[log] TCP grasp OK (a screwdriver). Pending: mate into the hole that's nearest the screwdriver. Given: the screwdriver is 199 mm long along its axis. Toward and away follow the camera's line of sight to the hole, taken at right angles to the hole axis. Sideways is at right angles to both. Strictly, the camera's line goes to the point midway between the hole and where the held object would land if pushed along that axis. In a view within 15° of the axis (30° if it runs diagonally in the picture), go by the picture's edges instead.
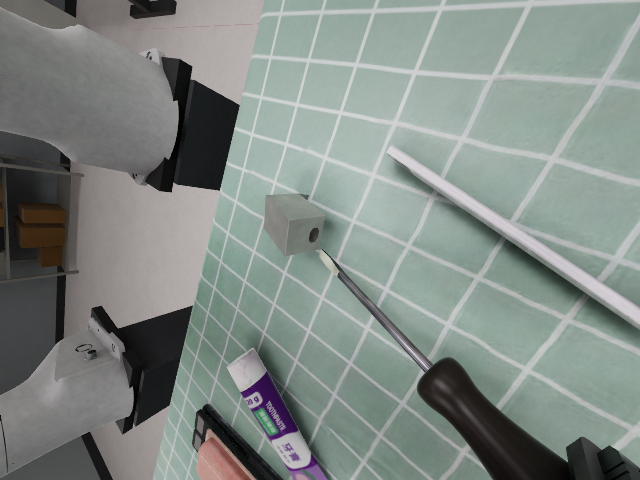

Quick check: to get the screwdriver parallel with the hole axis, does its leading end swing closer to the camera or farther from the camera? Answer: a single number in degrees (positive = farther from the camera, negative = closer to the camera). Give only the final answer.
1

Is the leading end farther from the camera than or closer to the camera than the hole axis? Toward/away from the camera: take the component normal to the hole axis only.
Farther

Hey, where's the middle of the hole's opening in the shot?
(313, 235)

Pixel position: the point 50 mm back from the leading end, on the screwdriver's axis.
(362, 297)

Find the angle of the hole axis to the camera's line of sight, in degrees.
45 degrees

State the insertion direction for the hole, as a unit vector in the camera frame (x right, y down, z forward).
[-0.52, -0.52, 0.68]

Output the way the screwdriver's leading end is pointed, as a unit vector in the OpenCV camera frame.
[-0.53, -0.53, 0.66]

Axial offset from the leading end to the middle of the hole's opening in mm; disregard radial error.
10.3 mm

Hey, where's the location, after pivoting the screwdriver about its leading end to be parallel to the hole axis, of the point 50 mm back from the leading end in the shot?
(362, 297)

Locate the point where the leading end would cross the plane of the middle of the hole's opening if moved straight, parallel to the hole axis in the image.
(313, 245)
